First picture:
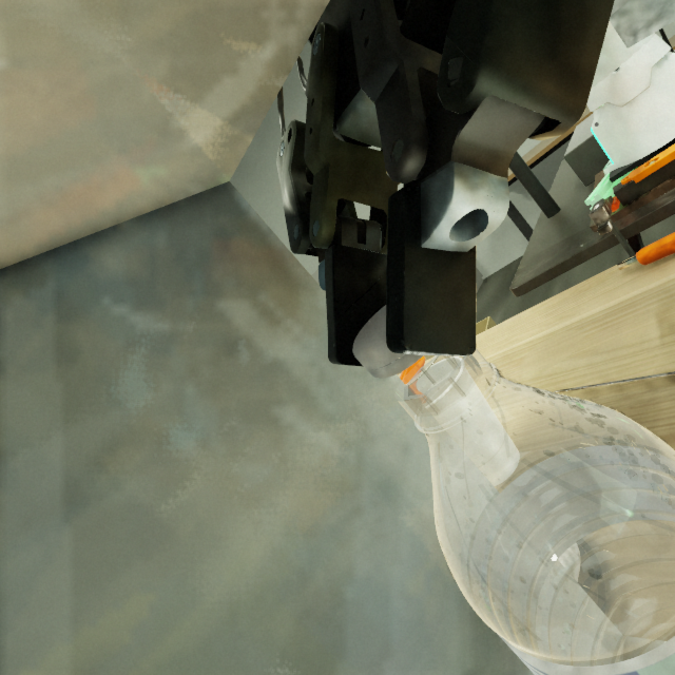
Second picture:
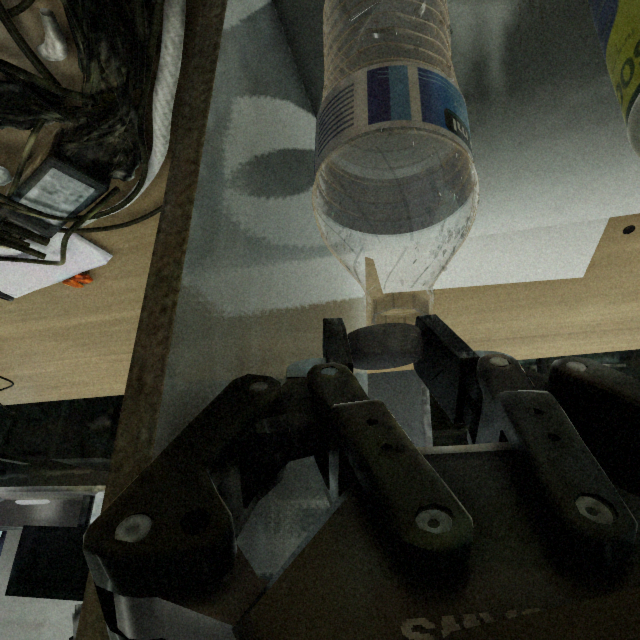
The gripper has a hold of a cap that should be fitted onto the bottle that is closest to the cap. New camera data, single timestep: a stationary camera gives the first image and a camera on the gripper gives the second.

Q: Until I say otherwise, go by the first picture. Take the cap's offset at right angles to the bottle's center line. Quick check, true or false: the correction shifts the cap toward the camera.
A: True

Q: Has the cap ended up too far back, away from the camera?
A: Yes

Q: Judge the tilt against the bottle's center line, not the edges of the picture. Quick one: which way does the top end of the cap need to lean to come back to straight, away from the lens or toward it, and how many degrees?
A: Away from the lens, 9°

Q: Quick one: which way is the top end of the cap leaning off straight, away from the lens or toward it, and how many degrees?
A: Toward the lens, 9°

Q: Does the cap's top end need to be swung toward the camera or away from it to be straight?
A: The top end needs to be swung away from the camera.
